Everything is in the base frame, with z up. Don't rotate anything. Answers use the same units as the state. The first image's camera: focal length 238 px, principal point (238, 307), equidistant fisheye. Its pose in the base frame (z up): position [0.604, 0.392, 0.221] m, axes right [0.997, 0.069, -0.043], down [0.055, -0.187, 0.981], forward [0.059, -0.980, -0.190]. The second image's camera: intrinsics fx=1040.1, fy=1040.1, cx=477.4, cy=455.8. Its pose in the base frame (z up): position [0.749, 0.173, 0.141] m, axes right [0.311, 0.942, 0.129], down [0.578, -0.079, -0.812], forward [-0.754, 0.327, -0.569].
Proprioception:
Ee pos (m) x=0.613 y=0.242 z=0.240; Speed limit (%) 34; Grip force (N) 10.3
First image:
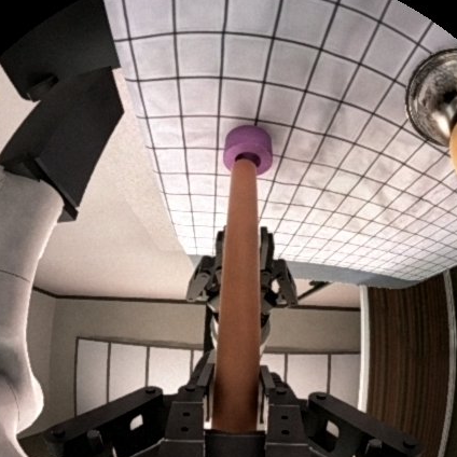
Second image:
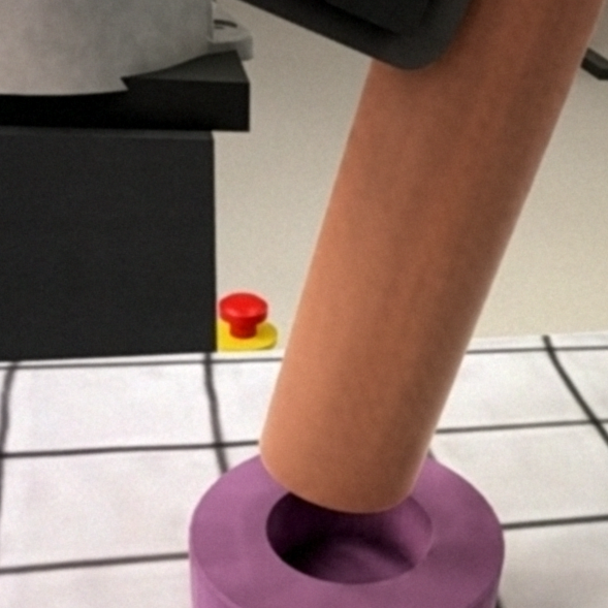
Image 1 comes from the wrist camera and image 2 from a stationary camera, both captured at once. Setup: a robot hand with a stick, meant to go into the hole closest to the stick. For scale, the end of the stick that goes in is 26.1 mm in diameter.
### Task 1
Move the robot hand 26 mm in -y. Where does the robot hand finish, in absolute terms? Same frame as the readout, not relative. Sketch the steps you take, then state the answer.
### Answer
Now at x=0.613 y=0.242 z=0.240
Move by x=0.000 y=-0.026 z=0.000
x: 0.613 + 0.000 = 0.613
y: 0.242 - 0.026 = 0.216
z: 0.240 + 0.000 = 0.240
=> x=0.613 y=0.216 z=0.240
